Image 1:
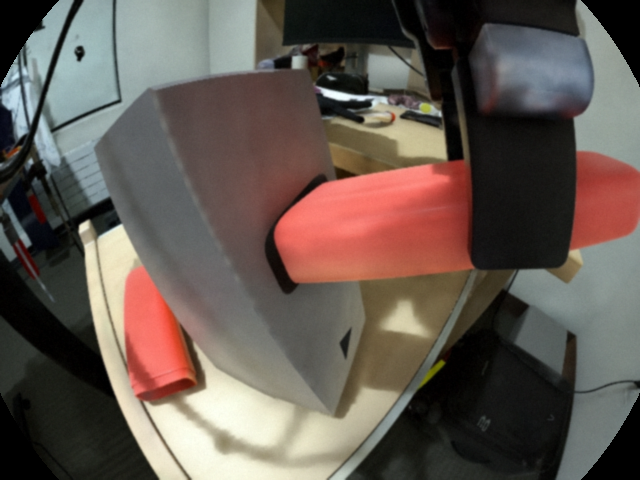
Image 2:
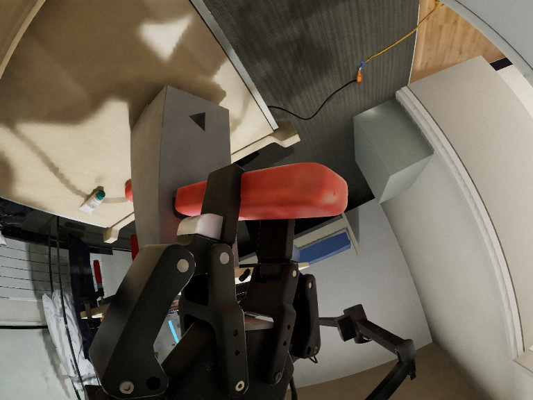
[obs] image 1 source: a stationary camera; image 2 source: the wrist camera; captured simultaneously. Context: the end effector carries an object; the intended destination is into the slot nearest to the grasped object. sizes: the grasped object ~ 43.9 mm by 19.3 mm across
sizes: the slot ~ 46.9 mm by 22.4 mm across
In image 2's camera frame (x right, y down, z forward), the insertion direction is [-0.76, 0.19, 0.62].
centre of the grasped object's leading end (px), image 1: [314, 224]
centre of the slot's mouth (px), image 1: [308, 225]
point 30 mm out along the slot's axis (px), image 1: [404, 224]
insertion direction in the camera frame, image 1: [-0.91, -0.01, 0.42]
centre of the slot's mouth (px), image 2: [200, 205]
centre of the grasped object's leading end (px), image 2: [201, 205]
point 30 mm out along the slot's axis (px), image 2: [226, 197]
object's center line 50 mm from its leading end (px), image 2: [248, 199]
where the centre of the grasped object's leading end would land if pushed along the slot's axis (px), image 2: [200, 205]
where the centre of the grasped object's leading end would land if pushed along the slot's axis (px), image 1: [308, 224]

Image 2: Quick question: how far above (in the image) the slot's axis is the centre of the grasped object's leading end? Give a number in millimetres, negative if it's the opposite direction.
-0.2

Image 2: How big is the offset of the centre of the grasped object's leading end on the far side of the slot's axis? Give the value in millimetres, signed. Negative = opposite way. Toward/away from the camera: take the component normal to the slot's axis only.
-0.1

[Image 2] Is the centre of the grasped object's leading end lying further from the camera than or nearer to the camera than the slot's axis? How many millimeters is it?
nearer, 0.1 mm

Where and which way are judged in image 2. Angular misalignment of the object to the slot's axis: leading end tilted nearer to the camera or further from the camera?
further

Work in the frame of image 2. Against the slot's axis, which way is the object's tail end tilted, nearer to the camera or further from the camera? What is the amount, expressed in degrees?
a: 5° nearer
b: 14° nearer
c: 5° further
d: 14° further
a

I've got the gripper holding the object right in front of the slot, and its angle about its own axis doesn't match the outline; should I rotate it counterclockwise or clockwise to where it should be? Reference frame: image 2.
Rotate it 8° counterclockwise.

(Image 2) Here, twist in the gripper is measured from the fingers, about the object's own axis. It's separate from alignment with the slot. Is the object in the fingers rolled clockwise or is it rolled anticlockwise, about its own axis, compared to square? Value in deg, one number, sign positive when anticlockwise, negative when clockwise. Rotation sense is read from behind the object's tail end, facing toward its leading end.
+7
